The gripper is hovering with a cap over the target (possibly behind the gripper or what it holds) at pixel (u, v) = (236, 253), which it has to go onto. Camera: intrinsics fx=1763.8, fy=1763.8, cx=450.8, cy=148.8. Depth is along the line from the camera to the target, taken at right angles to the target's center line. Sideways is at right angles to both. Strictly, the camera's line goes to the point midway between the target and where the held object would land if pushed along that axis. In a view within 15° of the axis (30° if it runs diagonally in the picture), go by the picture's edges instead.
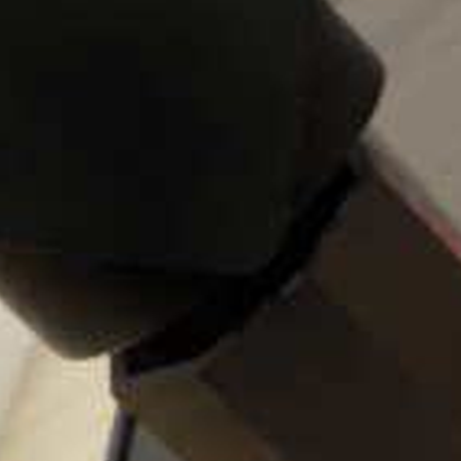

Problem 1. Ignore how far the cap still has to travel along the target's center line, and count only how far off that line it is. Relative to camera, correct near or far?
Near

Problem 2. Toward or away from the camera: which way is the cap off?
Away from the camera

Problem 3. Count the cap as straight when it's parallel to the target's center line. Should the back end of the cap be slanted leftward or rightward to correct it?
It should be slanted leftward.

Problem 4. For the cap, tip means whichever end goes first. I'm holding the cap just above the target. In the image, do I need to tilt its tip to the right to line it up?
Yes

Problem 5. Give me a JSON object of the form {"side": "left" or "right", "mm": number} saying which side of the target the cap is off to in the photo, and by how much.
{"side": "right", "mm": 2}

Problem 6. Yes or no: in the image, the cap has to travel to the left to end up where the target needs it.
Yes
